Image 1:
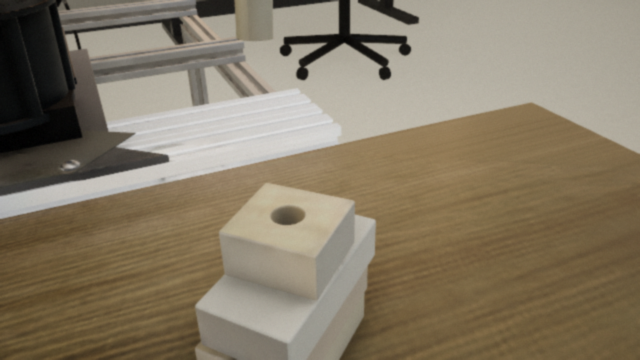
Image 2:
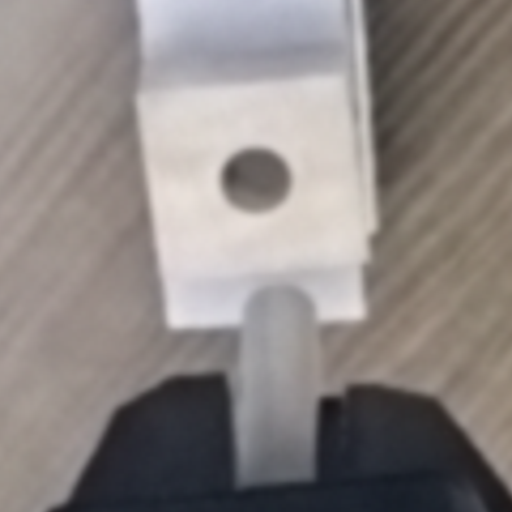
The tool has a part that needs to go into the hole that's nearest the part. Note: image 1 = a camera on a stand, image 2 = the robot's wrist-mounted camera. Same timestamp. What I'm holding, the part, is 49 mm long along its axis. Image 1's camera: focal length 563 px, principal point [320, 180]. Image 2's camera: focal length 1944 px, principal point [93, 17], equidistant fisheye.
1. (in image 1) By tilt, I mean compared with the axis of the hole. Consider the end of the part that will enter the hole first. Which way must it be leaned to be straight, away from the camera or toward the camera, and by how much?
Away from the camera, 7°
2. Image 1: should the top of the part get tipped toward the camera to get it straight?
yes
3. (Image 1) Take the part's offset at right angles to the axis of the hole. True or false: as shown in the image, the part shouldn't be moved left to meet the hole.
True
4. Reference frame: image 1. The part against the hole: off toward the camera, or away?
toward the camera
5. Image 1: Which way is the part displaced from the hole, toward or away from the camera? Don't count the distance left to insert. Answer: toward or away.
toward
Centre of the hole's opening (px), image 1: [287, 214]
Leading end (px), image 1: [254, 38]
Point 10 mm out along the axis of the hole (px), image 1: [285, 184]
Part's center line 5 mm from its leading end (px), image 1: [254, 16]
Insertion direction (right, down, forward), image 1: [0.02, 0.87, 0.50]
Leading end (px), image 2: [279, 316]
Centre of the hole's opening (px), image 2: [256, 181]
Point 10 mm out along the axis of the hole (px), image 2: [254, 208]
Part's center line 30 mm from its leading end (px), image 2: [285, 475]
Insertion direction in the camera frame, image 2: [0.10, -0.29, 0.95]
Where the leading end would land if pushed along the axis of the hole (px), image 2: [281, 155]
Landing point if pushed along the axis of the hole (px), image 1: [269, 218]
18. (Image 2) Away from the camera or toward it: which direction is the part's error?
Toward the camera.
